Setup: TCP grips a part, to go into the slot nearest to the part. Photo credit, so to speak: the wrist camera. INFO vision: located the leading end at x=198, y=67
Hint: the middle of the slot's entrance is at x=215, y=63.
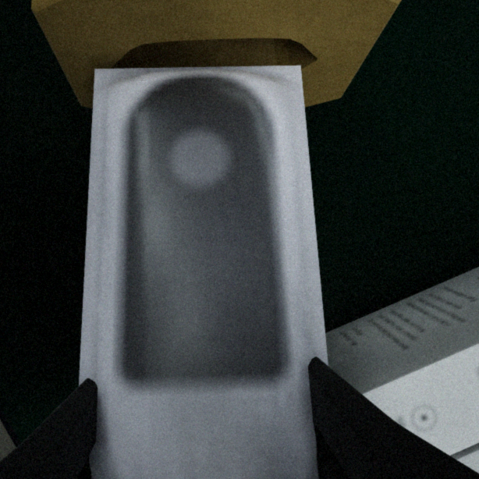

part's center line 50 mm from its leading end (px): x=202, y=256

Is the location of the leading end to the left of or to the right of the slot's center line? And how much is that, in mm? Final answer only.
left, 4.7 mm

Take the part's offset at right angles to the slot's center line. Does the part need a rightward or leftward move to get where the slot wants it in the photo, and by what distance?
Rightward, 4.7 mm

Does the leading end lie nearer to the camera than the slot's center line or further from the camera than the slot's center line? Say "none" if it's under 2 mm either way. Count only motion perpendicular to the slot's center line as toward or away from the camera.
nearer

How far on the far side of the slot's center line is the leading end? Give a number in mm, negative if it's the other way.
-4.8
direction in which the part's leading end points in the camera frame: [-0.03, -0.96, 0.29]

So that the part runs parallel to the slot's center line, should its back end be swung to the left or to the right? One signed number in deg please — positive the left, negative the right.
-1
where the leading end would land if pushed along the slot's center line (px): x=197, y=54

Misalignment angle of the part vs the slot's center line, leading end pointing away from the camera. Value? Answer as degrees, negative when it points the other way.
2
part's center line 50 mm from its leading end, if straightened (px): x=207, y=257
